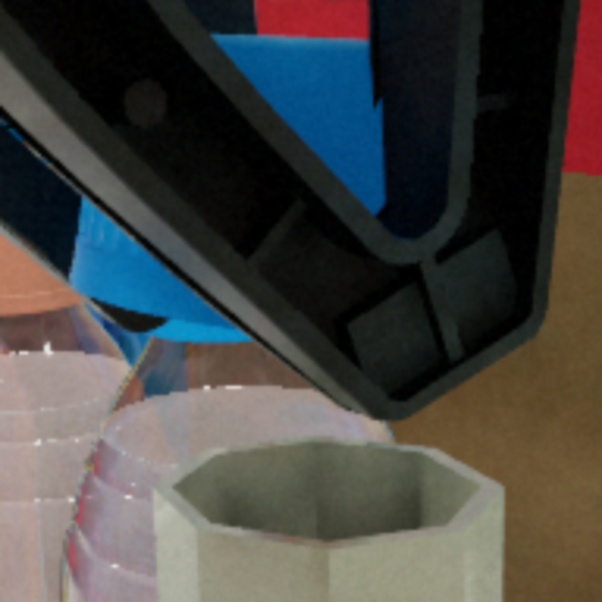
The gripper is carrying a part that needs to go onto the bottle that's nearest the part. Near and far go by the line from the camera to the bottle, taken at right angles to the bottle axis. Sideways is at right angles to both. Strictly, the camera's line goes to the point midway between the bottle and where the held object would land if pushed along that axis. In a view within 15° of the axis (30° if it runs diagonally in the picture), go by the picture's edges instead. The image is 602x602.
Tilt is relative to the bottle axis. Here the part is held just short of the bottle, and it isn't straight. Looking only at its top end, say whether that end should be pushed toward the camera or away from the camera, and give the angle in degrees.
Toward the camera, 4°

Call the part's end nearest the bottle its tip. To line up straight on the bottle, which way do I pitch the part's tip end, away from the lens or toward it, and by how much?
Away from the lens, 4°

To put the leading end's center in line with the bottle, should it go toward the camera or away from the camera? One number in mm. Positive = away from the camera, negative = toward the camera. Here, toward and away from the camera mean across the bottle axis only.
-0.4
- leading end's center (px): (275,297)
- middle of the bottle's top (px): (320,486)
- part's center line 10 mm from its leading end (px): (293,169)
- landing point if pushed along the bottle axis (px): (280,484)
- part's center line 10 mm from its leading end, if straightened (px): (271,170)
